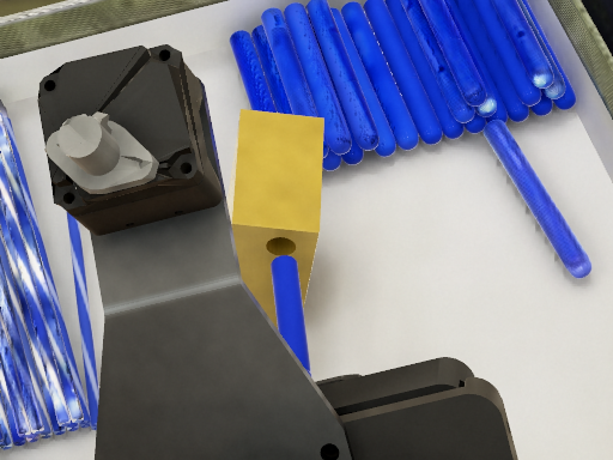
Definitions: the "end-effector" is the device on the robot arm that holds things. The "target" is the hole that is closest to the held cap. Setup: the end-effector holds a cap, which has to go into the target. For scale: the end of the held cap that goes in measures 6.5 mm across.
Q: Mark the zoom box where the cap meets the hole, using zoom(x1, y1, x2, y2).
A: zoom(220, 190, 410, 380)
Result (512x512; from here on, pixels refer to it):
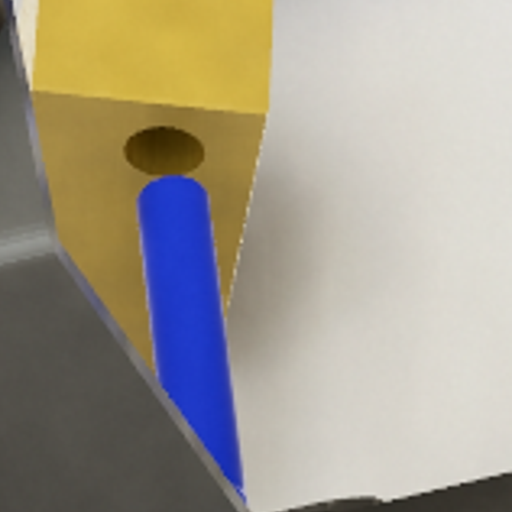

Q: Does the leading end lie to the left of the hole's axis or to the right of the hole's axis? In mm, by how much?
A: Right, 0.9 mm

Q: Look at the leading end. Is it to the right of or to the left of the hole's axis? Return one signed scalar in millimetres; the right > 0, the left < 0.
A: 0.9

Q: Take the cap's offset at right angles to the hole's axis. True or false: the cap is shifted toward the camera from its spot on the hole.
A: True

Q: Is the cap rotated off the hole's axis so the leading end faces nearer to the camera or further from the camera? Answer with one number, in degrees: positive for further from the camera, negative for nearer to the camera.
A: 2.0

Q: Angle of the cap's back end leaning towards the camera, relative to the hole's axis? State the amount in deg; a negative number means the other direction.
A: 2.0

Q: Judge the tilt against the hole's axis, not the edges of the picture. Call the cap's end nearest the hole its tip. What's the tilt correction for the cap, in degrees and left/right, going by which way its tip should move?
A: 7.8° right
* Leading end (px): [172, 197]
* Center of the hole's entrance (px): [164, 151]
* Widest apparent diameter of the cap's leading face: 73 px
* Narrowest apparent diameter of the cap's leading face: 46 px
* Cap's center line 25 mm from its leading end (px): [199, 417]
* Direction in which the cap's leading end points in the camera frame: [-0.10, -0.76, 0.64]
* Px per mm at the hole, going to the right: 11.0
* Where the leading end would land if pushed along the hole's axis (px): [174, 143]
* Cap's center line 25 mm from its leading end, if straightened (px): [159, 424]
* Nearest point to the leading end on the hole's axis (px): [161, 205]
